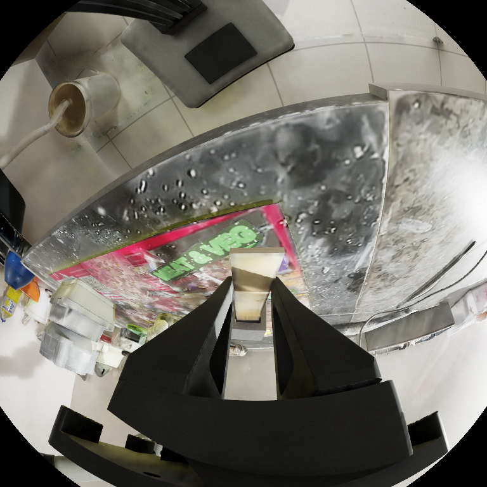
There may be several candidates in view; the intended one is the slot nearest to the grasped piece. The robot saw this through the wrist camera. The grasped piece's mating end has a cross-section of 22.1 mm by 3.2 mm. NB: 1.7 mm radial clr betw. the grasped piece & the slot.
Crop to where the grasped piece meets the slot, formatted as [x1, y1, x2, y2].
[180, 270, 280, 370]
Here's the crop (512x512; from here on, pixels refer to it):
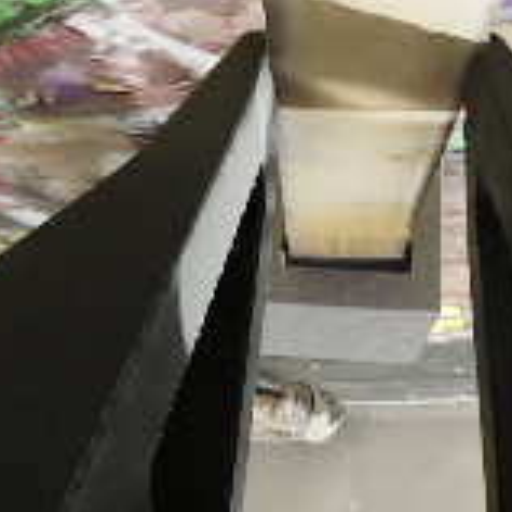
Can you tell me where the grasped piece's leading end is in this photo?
(345, 249)
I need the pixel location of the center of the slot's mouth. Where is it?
(346, 253)
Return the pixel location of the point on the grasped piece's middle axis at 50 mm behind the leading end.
(353, 180)
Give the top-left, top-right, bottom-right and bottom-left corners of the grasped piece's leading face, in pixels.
(289, 240), (401, 242), (402, 258), (288, 256)
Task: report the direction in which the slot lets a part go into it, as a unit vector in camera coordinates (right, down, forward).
[-0.03, 0.63, 0.77]
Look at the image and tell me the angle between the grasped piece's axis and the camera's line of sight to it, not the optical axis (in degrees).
12 degrees
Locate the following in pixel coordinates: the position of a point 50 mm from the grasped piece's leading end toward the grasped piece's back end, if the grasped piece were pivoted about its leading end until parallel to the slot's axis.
(361, 147)
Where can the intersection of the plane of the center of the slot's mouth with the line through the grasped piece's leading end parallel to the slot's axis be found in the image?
(345, 253)
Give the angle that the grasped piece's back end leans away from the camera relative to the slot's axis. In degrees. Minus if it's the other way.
-6
